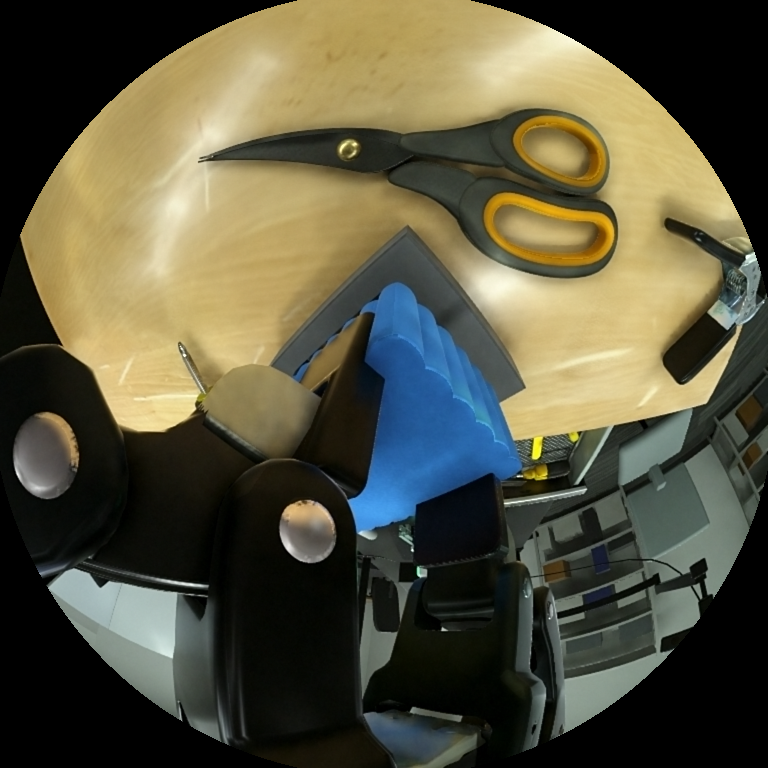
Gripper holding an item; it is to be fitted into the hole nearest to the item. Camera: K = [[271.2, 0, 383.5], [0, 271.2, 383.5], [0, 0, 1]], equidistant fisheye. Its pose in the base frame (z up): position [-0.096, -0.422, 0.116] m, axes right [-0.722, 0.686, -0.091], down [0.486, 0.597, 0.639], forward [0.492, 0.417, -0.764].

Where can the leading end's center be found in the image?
x=372, y=401

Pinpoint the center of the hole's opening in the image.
x=375, y=374

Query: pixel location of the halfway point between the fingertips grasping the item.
x=408, y=394

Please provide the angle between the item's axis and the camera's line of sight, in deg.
42

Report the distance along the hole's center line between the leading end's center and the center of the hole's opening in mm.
30.3 mm

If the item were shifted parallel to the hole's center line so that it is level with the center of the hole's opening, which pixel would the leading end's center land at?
x=381, y=348

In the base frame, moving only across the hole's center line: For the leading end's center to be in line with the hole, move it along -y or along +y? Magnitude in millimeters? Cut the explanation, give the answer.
7.9 mm +y

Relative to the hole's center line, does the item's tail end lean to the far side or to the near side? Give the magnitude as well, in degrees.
2° to the near side

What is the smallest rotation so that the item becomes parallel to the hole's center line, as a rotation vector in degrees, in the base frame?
[0, 3, 0]

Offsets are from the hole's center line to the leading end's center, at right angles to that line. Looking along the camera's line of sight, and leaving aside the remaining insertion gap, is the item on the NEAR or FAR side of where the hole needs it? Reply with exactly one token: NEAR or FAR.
NEAR

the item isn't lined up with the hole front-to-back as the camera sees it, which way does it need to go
back, away from the camera

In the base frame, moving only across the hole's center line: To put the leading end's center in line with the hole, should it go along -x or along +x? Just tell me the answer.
+x

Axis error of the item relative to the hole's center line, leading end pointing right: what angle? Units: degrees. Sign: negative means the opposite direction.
-1

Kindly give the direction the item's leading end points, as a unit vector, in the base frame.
[0.05, 0.01, -1.00]

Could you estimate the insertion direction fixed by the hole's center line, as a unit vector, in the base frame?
[0.00, 0.00, -1.00]
